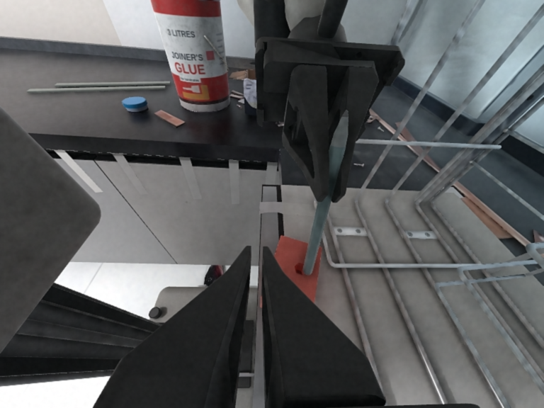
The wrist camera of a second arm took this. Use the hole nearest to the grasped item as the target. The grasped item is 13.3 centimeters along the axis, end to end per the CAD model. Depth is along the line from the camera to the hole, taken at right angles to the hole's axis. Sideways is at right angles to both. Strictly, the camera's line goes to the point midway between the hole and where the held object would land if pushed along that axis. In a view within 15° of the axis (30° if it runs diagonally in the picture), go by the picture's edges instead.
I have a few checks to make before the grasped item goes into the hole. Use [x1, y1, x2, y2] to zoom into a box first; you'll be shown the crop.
[260, 210, 360, 310]
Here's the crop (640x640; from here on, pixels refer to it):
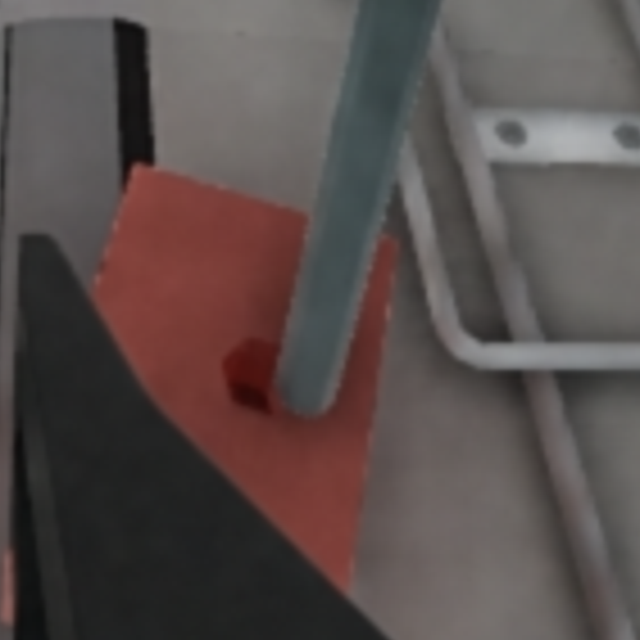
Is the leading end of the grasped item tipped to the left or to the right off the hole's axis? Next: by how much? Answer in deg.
Right, 8.9 degrees
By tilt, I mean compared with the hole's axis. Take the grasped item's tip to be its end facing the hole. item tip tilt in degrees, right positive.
8.9
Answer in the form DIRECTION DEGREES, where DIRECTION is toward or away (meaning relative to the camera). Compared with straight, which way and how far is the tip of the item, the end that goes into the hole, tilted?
toward 13.4
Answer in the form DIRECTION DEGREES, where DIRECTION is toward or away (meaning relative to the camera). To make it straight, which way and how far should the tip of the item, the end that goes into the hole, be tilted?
away 13.4
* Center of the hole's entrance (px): [260, 375]
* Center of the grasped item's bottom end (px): [303, 392]
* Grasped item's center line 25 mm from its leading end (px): [333, 273]
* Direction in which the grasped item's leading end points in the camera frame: [-0.05, 0.84, 0.54]
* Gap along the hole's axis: 3.5 mm
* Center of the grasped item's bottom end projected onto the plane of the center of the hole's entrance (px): [298, 401]
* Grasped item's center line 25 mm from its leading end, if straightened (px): [344, 319]
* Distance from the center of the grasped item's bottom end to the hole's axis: 6.6 mm
